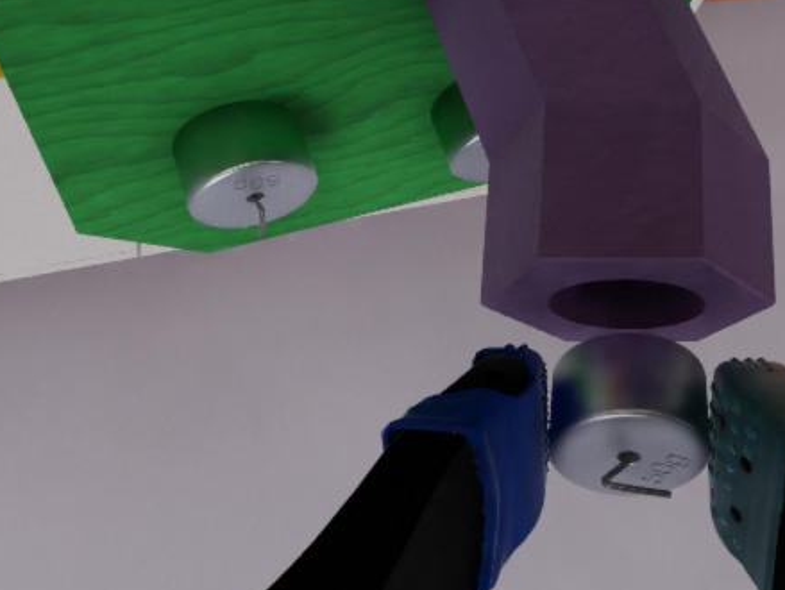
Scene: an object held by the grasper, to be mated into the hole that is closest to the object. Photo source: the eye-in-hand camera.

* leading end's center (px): (629, 376)
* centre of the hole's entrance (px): (626, 306)
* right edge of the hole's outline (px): (705, 306)
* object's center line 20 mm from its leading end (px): (628, 488)
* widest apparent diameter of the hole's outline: 158 px
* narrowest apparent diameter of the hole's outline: 49 px
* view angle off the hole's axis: 72 deg
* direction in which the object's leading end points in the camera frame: [0.02, -0.72, 0.69]
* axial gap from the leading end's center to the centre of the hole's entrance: 10.4 mm
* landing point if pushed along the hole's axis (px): (629, 314)
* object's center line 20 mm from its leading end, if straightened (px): (628, 504)
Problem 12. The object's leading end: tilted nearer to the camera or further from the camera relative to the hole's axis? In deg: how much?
further, 21 deg
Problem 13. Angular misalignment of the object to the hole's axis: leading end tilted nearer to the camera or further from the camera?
further
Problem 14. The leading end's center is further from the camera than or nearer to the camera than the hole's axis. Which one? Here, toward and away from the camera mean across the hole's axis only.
further
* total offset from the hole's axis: 4.6 mm
